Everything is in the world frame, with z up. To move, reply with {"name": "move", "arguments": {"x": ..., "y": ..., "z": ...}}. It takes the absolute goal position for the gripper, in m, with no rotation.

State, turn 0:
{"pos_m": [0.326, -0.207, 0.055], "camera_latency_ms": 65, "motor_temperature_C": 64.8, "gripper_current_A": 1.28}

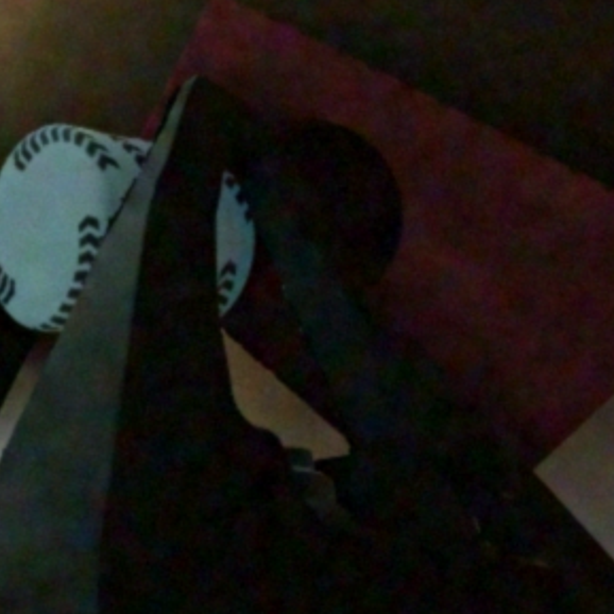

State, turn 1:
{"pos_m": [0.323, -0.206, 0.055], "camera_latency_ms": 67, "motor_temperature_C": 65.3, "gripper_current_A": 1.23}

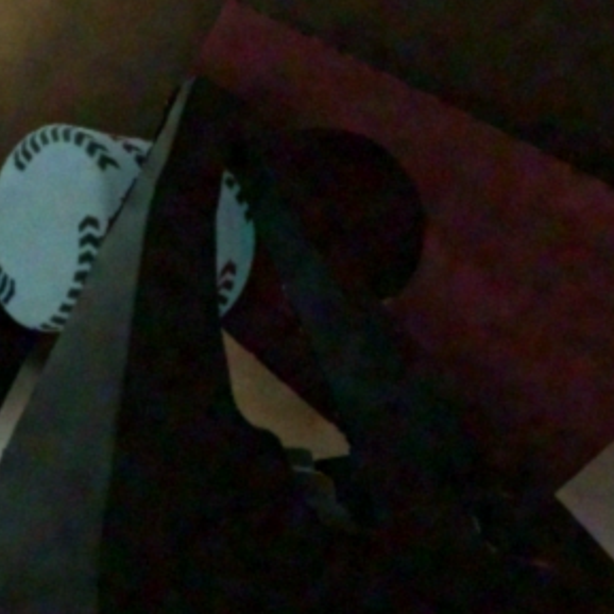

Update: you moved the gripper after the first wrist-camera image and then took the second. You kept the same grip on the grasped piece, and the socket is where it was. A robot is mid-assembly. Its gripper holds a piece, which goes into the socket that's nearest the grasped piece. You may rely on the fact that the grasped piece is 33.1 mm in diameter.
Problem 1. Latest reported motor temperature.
65.3 C
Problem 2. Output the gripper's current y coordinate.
-0.206
